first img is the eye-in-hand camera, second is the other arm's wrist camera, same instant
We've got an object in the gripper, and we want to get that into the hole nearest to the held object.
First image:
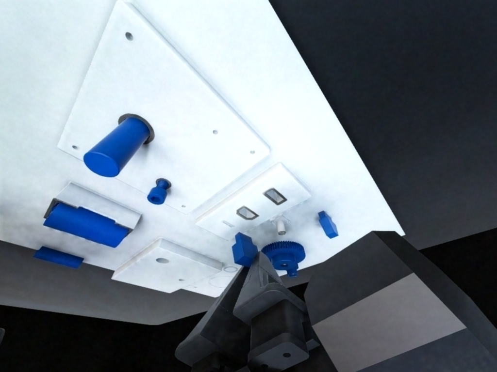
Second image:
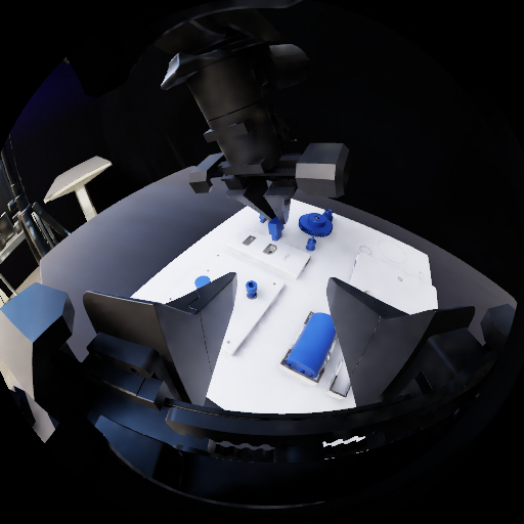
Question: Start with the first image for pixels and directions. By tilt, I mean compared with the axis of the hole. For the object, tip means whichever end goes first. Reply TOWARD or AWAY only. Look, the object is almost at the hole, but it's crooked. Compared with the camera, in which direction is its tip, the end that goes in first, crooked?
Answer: AWAY
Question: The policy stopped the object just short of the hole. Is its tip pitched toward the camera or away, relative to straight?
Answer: Its tip is pitched away from the camera.
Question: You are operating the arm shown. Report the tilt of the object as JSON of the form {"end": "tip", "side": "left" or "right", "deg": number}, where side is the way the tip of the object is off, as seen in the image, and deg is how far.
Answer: {"end": "tip", "side": "left", "deg": 11}
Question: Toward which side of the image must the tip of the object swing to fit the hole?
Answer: Right
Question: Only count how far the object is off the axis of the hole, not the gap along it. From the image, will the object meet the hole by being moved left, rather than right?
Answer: No
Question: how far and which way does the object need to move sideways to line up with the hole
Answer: 4 mm right
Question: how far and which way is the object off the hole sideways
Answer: 4 mm left
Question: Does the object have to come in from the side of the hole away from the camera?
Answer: Yes
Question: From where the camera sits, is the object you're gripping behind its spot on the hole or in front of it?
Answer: Behind
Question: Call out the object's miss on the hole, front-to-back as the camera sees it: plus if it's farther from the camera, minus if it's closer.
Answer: +7 mm
